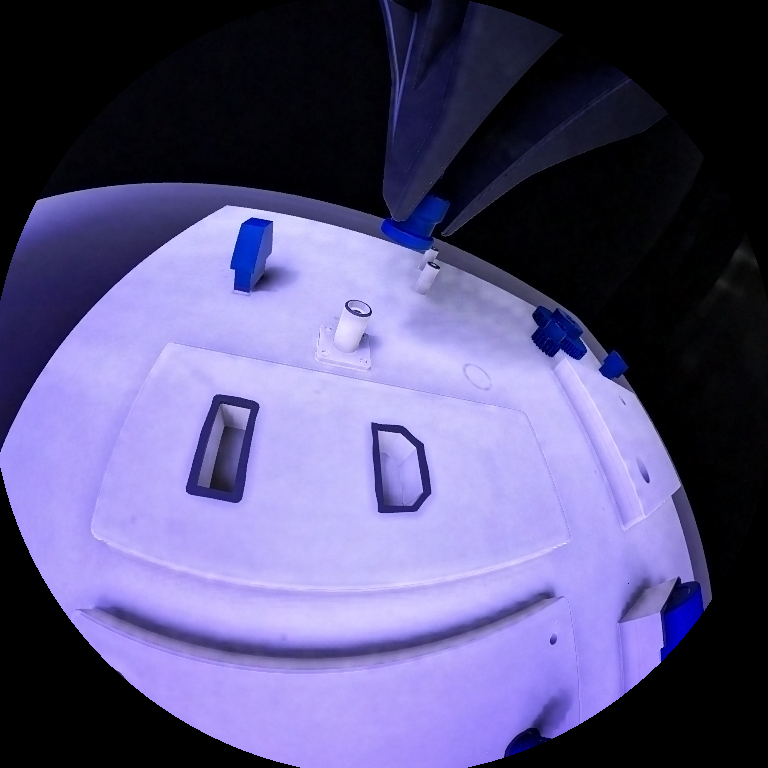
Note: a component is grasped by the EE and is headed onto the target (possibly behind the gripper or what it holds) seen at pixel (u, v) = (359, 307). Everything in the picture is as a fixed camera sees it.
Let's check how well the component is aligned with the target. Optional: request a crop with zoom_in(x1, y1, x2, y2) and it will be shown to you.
zoom_in(320, 190, 490, 360)
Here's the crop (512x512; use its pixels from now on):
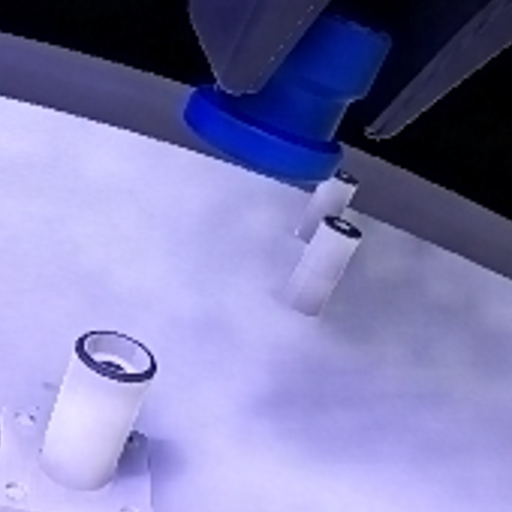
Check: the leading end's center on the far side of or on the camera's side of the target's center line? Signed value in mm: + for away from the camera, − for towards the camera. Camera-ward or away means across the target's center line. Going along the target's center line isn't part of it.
+5.1
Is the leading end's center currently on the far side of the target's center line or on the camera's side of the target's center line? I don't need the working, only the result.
Far side
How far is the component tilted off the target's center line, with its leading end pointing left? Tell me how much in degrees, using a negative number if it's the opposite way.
0
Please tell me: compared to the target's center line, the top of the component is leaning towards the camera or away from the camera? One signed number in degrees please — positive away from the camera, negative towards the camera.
-1
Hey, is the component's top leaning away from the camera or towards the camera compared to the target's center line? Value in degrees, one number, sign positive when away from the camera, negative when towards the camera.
-1
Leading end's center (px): [256, 147]
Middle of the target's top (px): [117, 352]
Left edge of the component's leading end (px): [181, 116]
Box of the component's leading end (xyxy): [180, 113, 329, 186]
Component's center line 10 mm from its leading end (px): [302, 52]
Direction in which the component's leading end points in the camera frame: [-0.36, 0.62, 0.69]
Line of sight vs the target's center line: 60°
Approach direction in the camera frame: [-0.36, 0.64, 0.68]
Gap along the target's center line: 23.1 mm
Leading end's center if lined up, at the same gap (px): [204, 140]
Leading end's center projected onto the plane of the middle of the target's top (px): [168, 346]
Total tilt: 1°
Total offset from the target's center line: 6.8 mm
